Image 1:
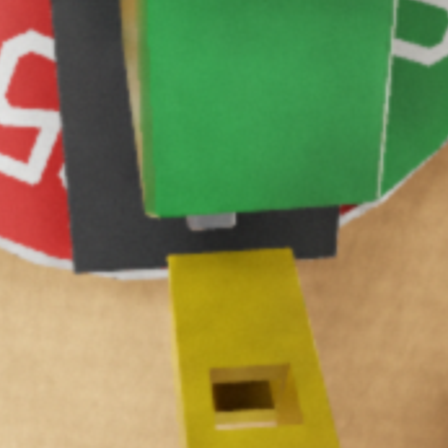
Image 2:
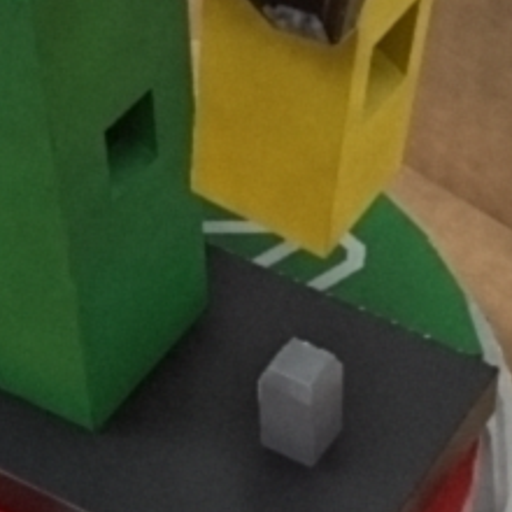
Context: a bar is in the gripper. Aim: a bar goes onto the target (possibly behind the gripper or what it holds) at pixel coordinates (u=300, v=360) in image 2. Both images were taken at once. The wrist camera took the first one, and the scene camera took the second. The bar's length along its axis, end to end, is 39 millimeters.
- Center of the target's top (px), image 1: (213, 211)
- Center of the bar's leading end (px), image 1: (228, 302)
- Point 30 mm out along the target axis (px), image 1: (240, 319)
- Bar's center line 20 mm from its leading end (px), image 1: (246, 412)
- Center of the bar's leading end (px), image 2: (297, 179)
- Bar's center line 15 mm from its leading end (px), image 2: (312, 56)
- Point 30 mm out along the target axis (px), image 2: (299, 135)
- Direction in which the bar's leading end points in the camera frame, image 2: [-0.18, 0.62, 0.77]
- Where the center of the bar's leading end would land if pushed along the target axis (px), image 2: (299, 366)
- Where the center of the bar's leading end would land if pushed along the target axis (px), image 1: (207, 213)
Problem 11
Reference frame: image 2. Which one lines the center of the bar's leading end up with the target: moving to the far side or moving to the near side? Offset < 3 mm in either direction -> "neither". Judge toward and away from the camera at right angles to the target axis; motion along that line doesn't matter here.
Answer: neither
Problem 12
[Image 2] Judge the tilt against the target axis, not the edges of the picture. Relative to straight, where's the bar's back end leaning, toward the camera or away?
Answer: It's leaning toward the camera.
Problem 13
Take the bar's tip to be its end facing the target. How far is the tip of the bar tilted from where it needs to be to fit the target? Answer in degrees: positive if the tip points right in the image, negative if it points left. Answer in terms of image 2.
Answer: -5°
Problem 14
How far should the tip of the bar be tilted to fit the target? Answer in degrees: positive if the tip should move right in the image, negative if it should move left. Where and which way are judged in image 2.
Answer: +5°
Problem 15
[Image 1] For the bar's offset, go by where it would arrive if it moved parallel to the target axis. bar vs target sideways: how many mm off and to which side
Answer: 0.8 mm, left
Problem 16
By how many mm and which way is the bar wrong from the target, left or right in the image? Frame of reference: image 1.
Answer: 0.8 mm left
